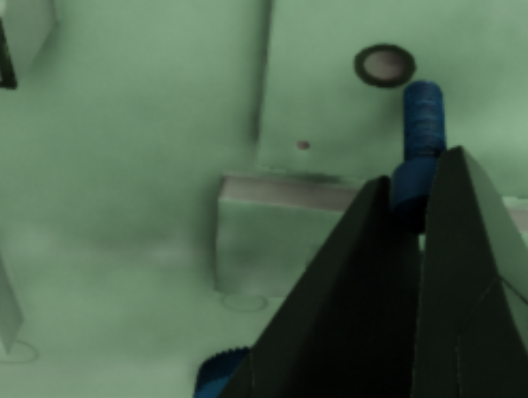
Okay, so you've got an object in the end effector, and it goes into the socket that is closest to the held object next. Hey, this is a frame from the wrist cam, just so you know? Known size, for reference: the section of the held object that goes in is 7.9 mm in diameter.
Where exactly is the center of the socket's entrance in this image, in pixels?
[384, 66]
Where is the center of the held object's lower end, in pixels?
[422, 93]
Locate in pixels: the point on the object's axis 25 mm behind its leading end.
[426, 201]
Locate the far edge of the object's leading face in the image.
[422, 107]
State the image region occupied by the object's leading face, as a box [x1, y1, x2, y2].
[403, 80, 442, 107]
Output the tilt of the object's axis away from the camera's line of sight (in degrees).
47°
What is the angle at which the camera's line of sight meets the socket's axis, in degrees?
44°
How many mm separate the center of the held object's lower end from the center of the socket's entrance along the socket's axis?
8.1 mm
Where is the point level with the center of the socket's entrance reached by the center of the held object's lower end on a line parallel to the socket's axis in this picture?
[421, 65]
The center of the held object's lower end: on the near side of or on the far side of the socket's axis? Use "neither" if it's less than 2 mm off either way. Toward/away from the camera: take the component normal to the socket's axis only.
neither
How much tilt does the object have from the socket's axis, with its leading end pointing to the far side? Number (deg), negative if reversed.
-1
